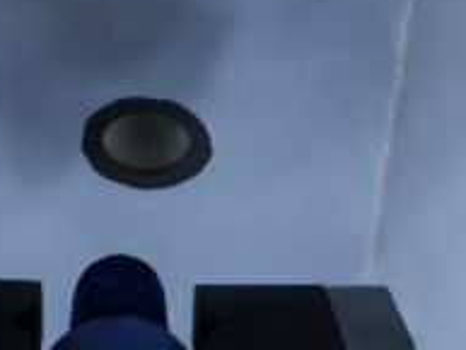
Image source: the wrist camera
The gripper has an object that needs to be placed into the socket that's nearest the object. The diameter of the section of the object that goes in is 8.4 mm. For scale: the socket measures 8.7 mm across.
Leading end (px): [119, 299]
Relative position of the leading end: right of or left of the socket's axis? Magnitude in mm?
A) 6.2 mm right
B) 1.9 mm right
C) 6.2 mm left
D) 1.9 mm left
D
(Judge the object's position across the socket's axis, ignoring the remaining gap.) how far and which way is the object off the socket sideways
1.9 mm left
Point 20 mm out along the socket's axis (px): [140, 327]
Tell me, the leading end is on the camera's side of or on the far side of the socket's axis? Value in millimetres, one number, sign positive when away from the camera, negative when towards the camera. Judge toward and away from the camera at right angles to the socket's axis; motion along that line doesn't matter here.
+4.3
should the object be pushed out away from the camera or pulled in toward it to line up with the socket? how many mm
pulled in toward the camera, 4.3 mm
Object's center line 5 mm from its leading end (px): [117, 321]
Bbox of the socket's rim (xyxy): [101, 112, 190, 176]
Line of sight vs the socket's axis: 46°
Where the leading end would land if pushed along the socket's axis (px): [125, 174]
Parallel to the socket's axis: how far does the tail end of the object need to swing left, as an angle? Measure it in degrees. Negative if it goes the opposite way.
0
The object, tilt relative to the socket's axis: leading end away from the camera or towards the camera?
Away
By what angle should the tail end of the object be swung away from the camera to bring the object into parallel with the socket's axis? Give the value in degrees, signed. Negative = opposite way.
+33
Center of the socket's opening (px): [146, 144]
